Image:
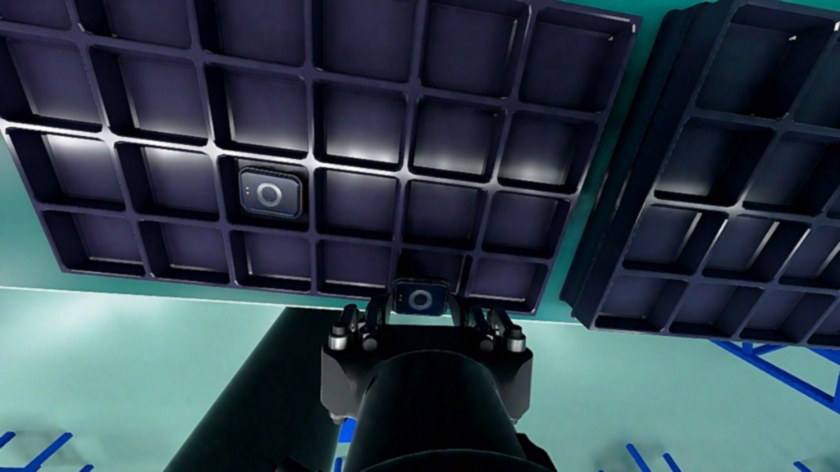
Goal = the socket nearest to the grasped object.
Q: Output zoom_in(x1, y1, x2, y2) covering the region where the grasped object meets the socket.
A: zoom_in(320, 180, 510, 370)
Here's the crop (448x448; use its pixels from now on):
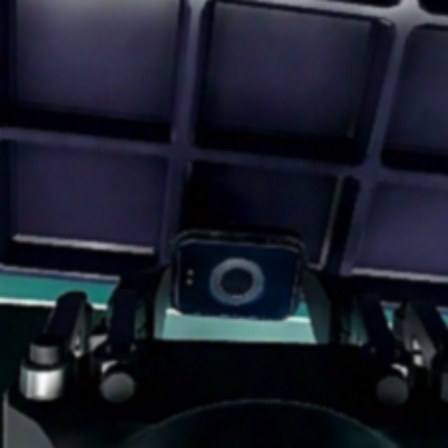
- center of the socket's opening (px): (264, 232)
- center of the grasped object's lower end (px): (236, 265)
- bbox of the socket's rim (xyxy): [171, 158, 363, 299]
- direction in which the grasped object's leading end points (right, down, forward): [-0.02, -0.37, 0.93]
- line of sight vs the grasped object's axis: 34°
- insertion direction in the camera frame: [-0.03, -0.37, 0.93]
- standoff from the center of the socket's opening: 7.3 mm
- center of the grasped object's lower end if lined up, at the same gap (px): (265, 242)
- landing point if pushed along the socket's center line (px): (235, 254)
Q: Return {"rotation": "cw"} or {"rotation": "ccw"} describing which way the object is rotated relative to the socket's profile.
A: {"rotation": "ccw"}
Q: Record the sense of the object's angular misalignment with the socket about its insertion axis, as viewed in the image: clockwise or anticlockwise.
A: anticlockwise
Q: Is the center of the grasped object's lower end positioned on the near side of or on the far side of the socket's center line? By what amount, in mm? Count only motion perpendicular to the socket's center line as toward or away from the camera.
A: far side, 9.0 mm
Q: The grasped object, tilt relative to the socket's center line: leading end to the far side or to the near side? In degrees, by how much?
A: 0°
